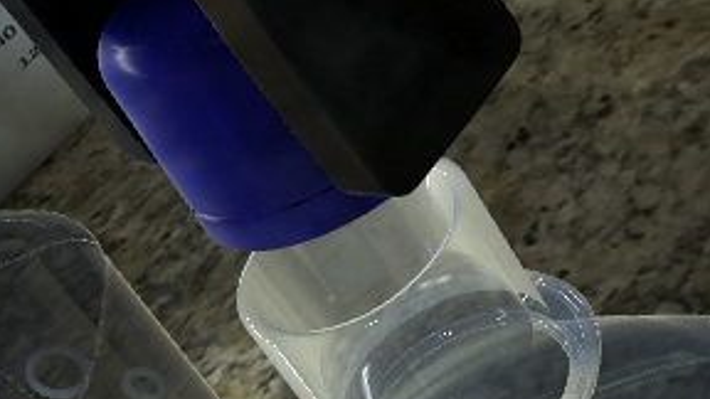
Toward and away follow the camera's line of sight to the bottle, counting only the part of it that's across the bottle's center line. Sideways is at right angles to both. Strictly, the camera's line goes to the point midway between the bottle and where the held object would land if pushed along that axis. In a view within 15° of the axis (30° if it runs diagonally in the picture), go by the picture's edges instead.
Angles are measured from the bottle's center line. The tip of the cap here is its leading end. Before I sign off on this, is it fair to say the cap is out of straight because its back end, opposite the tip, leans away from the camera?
Yes
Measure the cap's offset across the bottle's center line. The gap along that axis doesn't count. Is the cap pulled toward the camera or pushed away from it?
pushed
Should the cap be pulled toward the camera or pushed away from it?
pulled
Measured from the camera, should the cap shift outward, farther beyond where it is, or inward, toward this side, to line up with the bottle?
Inward
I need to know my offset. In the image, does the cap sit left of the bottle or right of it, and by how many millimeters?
Right of it, 4.2 mm
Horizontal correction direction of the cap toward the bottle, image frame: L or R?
L
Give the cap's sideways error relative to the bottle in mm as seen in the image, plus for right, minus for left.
+4.2 mm
